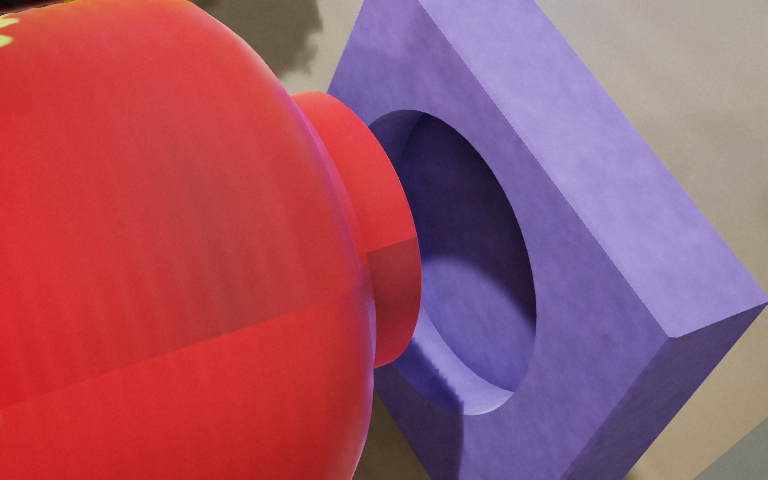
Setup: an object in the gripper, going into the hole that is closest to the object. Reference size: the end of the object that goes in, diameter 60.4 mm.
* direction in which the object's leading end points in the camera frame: [0.83, -0.26, 0.49]
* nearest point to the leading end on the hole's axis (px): (381, 281)
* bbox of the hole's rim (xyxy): [341, 109, 535, 415]
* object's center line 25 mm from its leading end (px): (232, 263)
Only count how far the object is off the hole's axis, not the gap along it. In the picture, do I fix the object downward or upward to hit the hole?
Fix it downward in the picture.
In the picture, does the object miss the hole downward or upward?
It misses upward in the picture.
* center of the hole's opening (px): (431, 265)
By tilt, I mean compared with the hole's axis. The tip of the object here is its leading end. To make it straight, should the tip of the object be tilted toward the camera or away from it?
The tip should be tilted 3° away from the camera.
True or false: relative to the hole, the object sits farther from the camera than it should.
True
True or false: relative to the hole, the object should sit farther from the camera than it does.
False
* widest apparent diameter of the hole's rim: 315 px
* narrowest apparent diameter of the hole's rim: 176 px
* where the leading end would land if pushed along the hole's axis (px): (393, 214)
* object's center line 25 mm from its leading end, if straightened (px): (234, 261)
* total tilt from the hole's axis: 3 degrees
